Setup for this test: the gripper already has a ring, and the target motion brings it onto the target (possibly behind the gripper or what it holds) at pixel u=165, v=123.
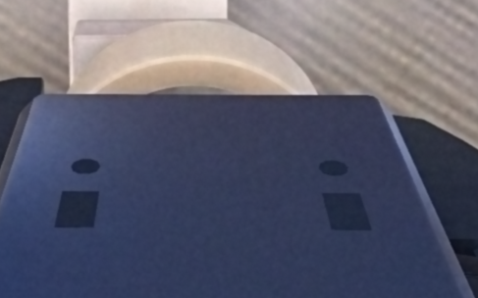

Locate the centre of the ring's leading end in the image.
[190, 149]

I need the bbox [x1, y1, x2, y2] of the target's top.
[70, 30, 257, 214]

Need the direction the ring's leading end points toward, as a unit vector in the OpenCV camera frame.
[0.03, -0.42, 0.91]

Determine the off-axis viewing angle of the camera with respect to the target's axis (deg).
11.0

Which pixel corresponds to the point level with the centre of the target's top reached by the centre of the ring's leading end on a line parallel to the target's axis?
[186, 140]

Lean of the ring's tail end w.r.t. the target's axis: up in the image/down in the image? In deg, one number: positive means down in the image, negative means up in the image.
13.6

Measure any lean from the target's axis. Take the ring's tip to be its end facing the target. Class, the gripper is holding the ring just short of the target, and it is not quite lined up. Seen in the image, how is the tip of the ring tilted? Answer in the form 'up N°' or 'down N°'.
up 13.6°

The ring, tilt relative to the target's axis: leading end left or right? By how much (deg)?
4.7° right

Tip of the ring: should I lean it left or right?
Left.

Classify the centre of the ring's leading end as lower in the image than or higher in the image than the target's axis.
Lower

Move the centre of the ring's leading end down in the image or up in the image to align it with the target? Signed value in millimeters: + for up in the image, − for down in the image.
2.8
